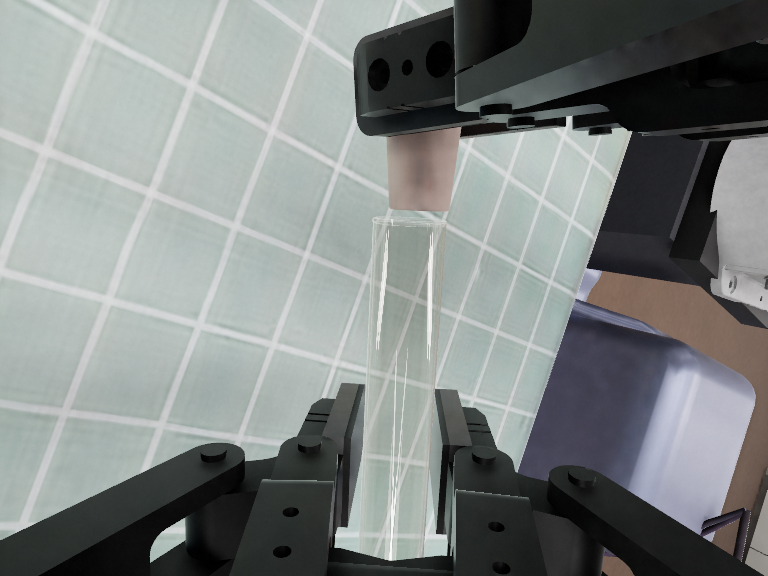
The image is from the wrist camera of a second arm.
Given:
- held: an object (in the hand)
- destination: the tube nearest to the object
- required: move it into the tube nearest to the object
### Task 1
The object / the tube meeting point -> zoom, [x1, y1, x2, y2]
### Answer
[380, 120, 520, 260]
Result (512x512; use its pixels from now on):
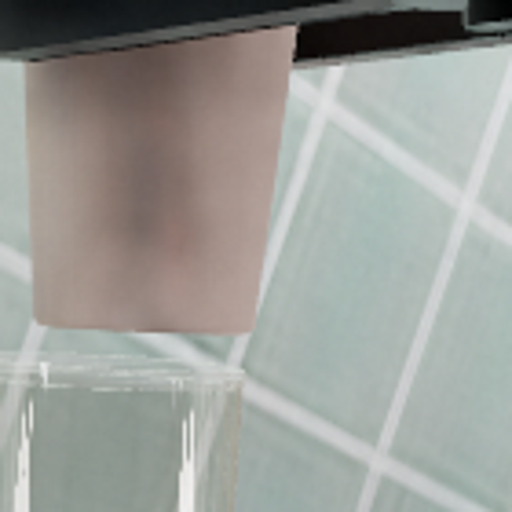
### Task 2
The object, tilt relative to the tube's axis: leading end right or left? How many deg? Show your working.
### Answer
Leading end at (143, 330)
10 mm back along its center line: (150, 183)
If it were straight, that would be at (151, 183)
The difference has a component of 1.2 px left
At about 14.57 px/mm, that's 1.2 / 14.57 = 0.1 mm
Its tail end leans asin(0.1 / 10) = 1° that way, so its leading end points right
=> Right, 1 deg
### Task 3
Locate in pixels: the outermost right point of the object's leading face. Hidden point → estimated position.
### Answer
(255, 335)
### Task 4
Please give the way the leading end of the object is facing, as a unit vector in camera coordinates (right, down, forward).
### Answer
[-0.04, 0.99, 0.17]
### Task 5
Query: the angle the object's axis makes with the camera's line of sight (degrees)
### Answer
89 deg
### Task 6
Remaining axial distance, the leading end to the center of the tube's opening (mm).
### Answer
2.5 mm
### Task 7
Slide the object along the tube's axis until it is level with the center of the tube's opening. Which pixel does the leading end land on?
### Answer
(140, 366)
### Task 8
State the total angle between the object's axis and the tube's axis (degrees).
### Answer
1 deg
